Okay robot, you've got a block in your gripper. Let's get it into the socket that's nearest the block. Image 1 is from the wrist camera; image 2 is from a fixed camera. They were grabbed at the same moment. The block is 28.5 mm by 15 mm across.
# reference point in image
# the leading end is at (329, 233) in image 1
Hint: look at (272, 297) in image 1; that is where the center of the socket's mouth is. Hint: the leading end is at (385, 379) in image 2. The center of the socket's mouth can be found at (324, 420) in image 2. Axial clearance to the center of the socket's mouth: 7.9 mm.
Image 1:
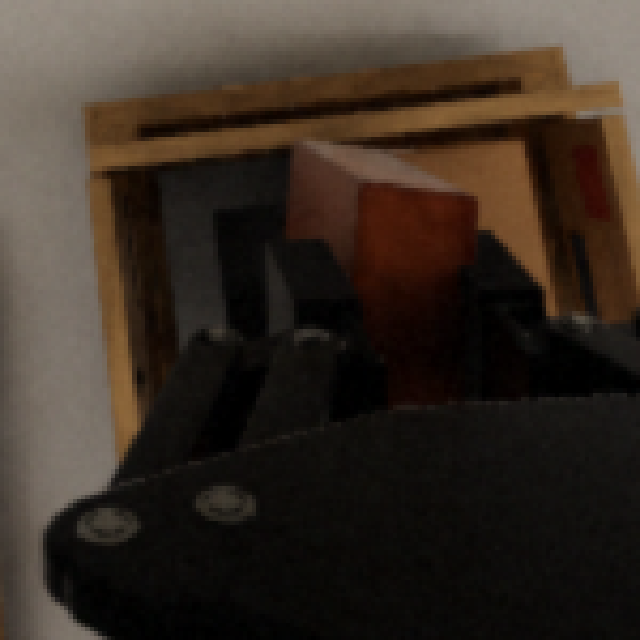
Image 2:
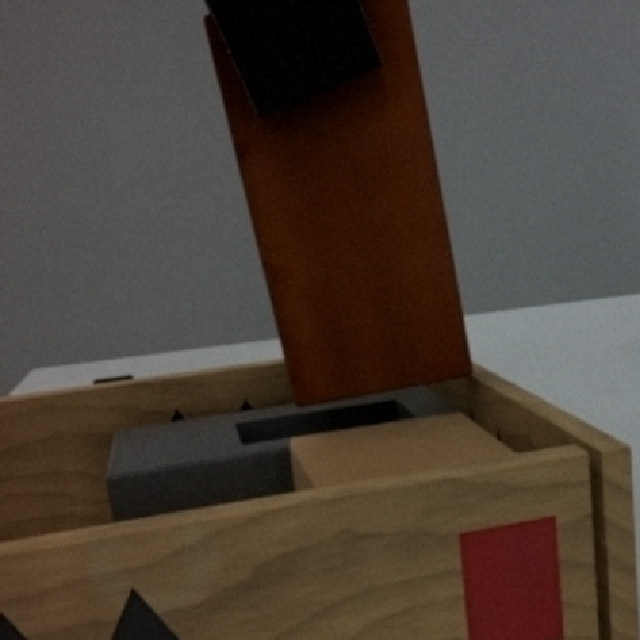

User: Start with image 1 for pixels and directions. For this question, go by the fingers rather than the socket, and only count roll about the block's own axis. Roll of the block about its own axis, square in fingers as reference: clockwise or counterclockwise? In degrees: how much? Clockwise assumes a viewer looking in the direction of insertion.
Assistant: clockwise, 10 deg

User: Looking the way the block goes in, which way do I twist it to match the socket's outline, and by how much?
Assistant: Counterclockwise, 14°

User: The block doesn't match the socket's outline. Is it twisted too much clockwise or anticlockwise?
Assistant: clockwise

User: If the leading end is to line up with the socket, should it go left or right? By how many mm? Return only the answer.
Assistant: left, 9.4 mm

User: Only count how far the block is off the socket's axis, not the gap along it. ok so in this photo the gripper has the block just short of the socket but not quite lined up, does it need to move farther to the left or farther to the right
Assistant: farther to the left

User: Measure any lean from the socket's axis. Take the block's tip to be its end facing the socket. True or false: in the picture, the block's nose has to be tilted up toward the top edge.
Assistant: False

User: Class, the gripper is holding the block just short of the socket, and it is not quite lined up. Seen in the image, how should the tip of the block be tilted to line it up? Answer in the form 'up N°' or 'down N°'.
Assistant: down 6°

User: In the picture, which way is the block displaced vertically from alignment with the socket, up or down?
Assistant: Up

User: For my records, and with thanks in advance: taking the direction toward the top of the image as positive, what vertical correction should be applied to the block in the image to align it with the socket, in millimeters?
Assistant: -10.5 mm

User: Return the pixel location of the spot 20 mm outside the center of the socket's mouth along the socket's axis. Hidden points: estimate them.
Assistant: (278, 309)

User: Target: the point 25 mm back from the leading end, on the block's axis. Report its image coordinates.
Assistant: (359, 260)

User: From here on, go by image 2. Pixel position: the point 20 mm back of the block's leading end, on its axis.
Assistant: (360, 260)

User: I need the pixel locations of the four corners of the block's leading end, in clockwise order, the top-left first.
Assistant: (303, 381), (467, 351), (474, 377), (295, 410)

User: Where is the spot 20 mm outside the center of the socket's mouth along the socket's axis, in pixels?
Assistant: (310, 306)

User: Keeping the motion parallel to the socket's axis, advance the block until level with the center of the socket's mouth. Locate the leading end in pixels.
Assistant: (390, 426)

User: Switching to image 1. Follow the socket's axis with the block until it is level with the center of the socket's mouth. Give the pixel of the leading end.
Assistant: (326, 231)
